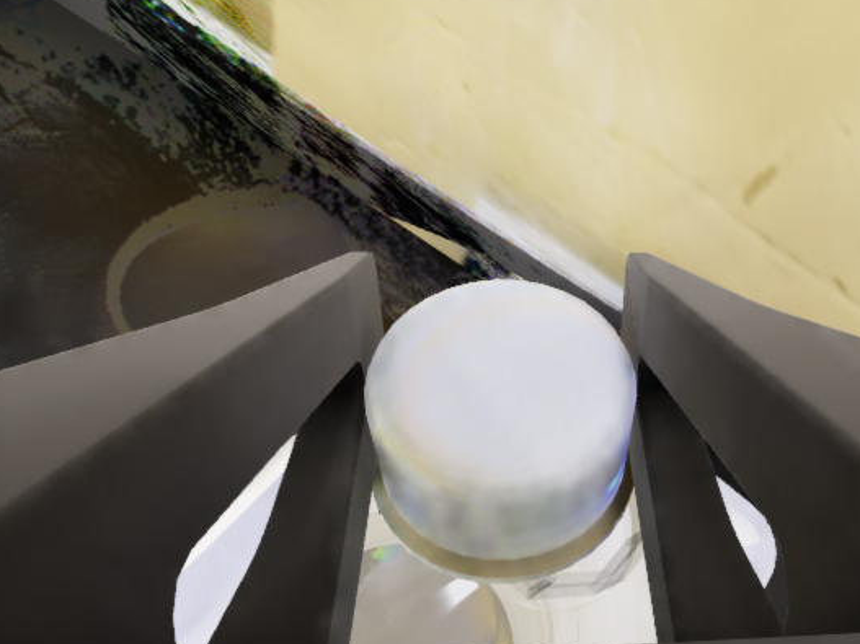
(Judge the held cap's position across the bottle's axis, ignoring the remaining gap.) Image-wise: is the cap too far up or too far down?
Too far up
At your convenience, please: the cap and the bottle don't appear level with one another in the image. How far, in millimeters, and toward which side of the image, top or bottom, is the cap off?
Toward the top, 1.5 mm
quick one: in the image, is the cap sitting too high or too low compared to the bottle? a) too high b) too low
a
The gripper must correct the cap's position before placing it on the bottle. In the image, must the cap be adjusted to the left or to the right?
To the right
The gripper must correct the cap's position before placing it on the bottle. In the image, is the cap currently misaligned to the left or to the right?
To the left
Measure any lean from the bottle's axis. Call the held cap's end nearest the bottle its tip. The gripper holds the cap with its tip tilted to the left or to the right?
The tip is tilted to the right.
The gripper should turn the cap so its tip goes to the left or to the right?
So the tip goes to the left.
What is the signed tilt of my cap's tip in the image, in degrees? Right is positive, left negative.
12°
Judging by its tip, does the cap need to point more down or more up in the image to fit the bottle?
up
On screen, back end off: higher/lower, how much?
Higher, 15°
